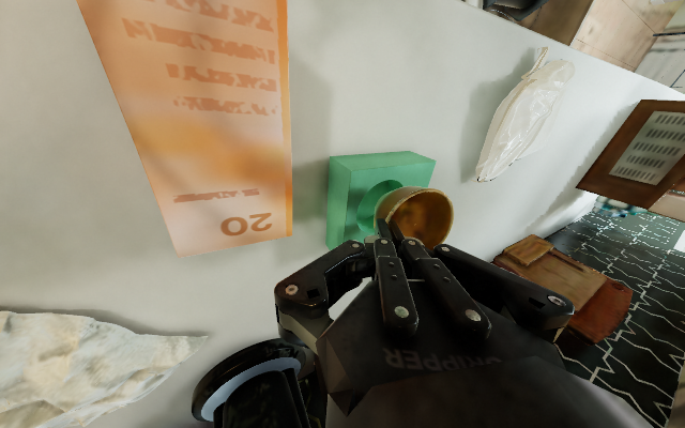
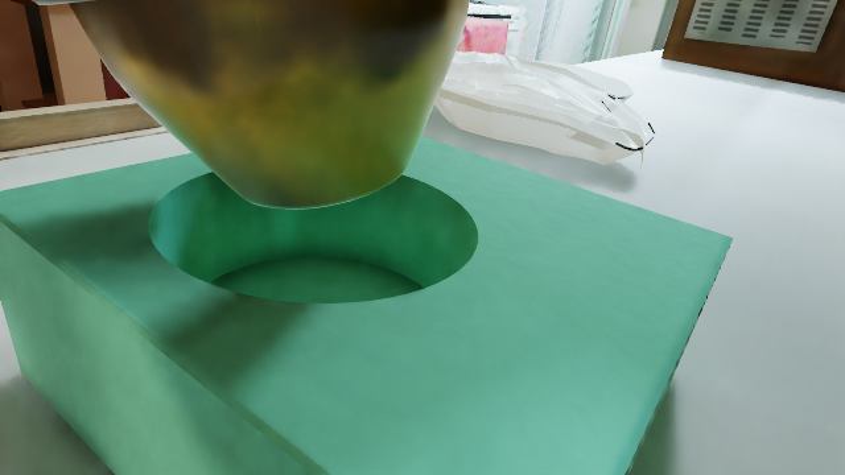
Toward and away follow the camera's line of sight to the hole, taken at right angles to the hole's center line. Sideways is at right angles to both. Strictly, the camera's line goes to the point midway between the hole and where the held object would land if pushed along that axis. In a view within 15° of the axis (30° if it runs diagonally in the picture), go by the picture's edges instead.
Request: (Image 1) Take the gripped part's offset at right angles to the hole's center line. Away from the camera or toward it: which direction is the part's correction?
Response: Toward the camera.

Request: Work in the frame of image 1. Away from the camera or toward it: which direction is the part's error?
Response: Away from the camera.

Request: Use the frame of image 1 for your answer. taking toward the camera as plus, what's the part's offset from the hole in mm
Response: -0.9 mm

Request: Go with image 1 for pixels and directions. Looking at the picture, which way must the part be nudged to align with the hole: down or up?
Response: Down

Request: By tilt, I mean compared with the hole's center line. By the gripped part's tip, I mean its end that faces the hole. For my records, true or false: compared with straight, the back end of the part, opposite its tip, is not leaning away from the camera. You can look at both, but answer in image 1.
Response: True
